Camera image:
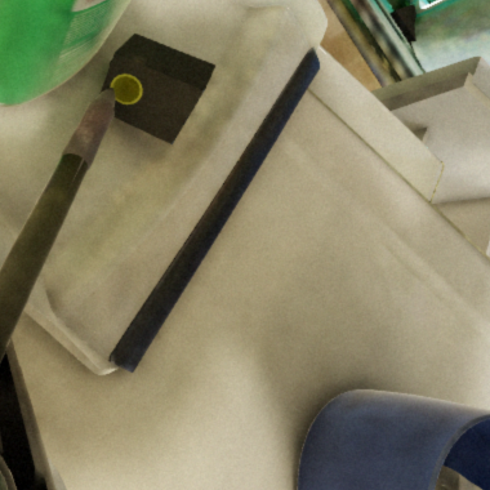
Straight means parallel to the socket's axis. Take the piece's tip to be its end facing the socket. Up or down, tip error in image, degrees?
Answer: Up 7°

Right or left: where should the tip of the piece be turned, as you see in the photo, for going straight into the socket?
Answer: right

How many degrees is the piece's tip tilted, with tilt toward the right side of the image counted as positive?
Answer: -6°

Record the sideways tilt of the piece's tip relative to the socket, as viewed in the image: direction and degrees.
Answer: Left, 6°

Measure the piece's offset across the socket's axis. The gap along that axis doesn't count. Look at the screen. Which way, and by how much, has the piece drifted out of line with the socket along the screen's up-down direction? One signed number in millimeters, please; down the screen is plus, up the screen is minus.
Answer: -2.6 mm

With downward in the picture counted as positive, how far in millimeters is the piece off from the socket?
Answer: -2.6 mm

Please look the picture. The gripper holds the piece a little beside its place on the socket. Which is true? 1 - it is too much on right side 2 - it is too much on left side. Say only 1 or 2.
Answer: 2
